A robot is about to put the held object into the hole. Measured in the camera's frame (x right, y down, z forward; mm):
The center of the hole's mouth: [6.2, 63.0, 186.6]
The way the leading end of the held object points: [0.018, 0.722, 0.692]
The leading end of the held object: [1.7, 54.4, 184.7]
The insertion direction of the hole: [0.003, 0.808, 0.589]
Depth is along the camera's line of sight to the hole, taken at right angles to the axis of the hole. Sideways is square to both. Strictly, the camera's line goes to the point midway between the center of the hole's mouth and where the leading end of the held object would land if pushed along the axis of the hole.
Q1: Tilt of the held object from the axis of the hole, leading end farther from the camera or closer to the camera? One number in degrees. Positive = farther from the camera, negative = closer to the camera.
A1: 8
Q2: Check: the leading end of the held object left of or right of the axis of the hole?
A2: Left
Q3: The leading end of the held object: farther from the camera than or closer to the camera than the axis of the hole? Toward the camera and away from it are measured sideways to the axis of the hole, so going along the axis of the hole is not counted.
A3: Farther
